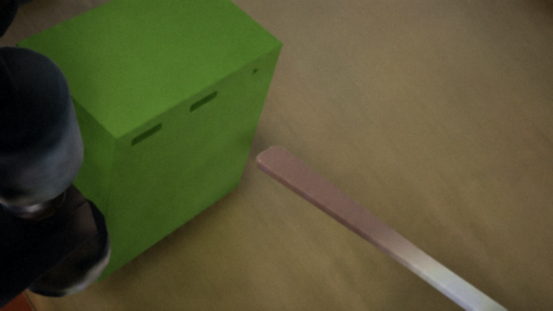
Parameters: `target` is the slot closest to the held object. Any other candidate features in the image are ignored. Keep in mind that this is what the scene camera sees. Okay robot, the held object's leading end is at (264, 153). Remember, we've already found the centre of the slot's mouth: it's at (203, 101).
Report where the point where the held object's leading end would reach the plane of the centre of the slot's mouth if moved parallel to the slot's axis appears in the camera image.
(201, 97)

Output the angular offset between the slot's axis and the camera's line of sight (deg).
65

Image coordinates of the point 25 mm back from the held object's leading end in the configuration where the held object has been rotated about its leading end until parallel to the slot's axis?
(322, 204)

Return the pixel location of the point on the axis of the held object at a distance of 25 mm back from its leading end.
(326, 197)

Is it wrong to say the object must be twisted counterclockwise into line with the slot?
No

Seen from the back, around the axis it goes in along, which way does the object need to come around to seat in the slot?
Counterclockwise

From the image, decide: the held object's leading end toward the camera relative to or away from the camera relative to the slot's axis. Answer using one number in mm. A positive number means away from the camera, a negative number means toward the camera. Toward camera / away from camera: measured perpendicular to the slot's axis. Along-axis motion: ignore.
-3.3

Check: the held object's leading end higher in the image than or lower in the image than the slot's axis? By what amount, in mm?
0.4 mm higher

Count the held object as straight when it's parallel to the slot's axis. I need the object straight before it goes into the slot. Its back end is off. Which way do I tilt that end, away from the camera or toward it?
Away from the camera.

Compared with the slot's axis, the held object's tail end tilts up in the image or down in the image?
Up

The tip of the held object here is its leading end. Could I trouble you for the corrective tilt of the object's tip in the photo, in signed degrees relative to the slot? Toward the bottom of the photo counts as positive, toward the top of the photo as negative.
-6°

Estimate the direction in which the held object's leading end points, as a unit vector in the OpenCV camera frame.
[-0.75, -0.53, 0.39]

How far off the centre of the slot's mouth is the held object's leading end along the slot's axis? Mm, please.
28.7 mm

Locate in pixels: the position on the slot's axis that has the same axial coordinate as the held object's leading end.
(265, 156)
